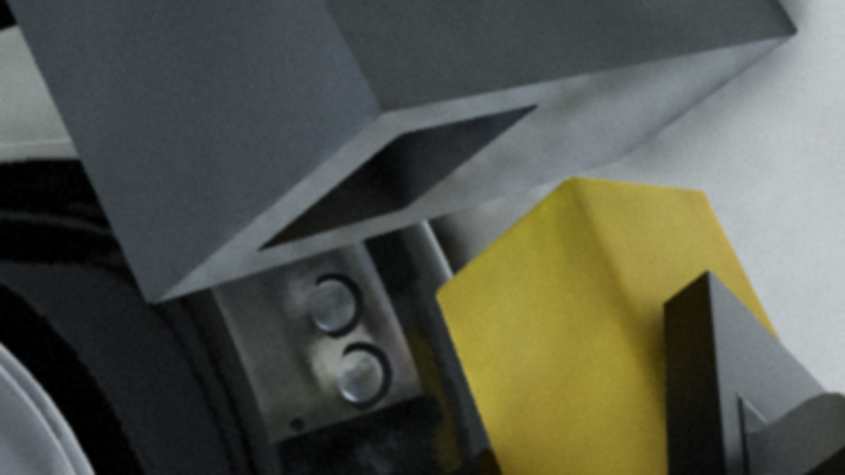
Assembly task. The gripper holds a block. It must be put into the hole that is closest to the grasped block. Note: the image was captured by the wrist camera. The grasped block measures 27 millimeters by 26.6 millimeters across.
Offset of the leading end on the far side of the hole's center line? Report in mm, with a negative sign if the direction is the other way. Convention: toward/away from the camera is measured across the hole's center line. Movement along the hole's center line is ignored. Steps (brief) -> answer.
Leading end at [571, 237], hole at [402, 175]
Gap along the axis ≈ 15.4 mm
Pushed straight in, it lands at [512, 134]
Its miss has a component of 17.7 px away from the camera
Scale that way ≈ 1.64 px/mm
Offset = 17.7 / 1.64 = 10.8 mm
=> 10.8
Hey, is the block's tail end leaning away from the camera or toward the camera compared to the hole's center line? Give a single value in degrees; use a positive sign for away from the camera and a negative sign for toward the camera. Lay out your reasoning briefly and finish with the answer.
If it were straight, the block would be seen about 83° from end-on
It's seen about 68° from end-on
Its tail end leans 83 - 68 = 15° toward the camera, so its leading end points away from the camera
=> -15
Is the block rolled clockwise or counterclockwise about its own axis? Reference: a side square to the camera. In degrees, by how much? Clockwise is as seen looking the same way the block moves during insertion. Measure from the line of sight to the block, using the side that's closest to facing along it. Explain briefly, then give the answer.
Across its leading end, its midline runs from [505, 292] to [641, 179]
Square to the camera, that would run from [475, 281] to [665, 194]
So it's rolled about 36° counterclockwise
=> counterclockwise, 36°
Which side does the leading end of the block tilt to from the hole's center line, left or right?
right
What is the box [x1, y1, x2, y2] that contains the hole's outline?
[253, 103, 541, 252]
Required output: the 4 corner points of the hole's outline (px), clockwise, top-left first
[253, 252], [399, 133], [541, 103], [404, 209]
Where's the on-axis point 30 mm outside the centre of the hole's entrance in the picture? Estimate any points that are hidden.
[522, 399]
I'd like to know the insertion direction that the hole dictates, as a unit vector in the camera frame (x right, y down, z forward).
[-0.50, -0.83, 0.26]
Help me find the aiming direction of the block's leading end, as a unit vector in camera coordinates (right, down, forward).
[-0.39, -0.76, 0.52]
